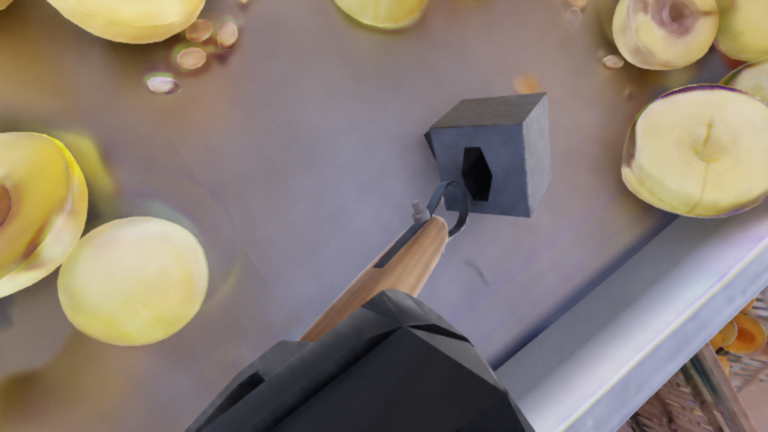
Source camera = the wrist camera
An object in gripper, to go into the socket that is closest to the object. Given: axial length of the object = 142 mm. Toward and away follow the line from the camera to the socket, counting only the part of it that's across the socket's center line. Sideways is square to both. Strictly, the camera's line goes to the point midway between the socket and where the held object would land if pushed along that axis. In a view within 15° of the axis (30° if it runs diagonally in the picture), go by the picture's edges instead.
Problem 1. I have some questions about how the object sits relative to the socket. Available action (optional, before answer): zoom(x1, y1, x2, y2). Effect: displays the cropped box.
zoom(360, 40, 600, 280)
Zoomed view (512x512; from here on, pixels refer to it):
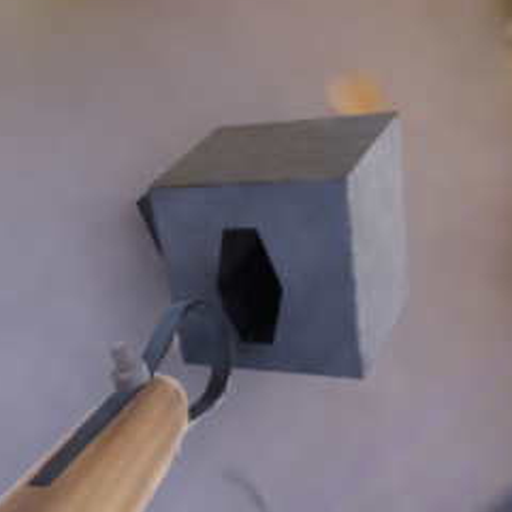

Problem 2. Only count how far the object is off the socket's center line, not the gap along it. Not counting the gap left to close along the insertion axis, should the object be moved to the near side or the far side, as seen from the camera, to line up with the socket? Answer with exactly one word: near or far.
near

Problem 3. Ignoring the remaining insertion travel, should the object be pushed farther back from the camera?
No.
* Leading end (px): (219, 324)
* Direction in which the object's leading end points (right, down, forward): [0.52, -0.53, 0.66]
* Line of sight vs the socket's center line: 36°
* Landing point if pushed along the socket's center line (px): (225, 317)
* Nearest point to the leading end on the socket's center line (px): (242, 295)
